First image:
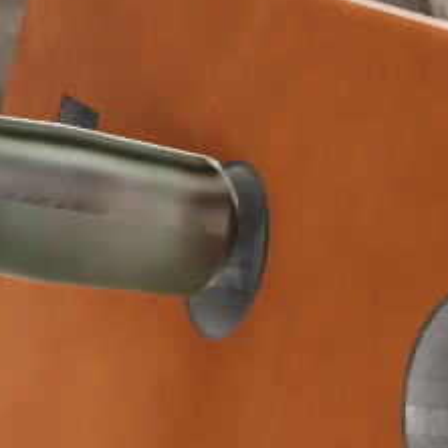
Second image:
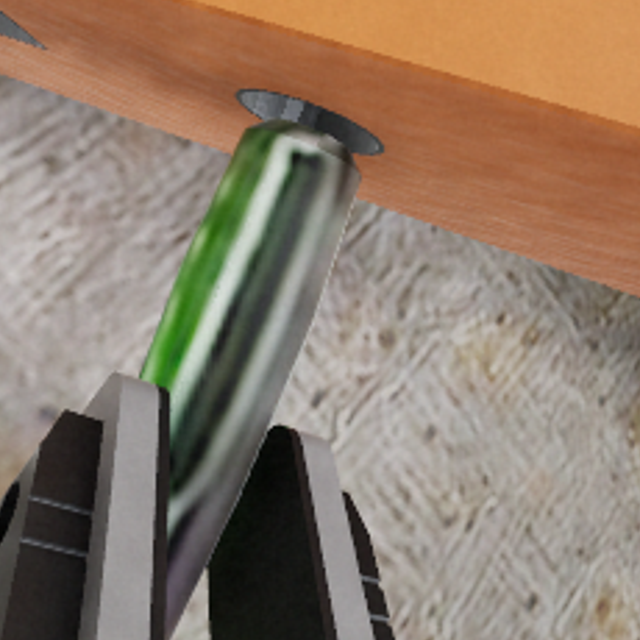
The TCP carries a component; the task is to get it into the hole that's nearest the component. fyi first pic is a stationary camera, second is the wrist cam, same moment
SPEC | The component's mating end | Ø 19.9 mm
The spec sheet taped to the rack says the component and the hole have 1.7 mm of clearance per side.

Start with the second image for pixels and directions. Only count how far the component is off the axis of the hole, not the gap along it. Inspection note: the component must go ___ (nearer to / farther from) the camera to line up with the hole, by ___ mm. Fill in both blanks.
Farther from, 3.0 mm
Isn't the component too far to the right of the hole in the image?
Yes
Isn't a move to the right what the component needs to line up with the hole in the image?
No
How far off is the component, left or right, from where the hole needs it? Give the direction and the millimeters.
0.8 mm right
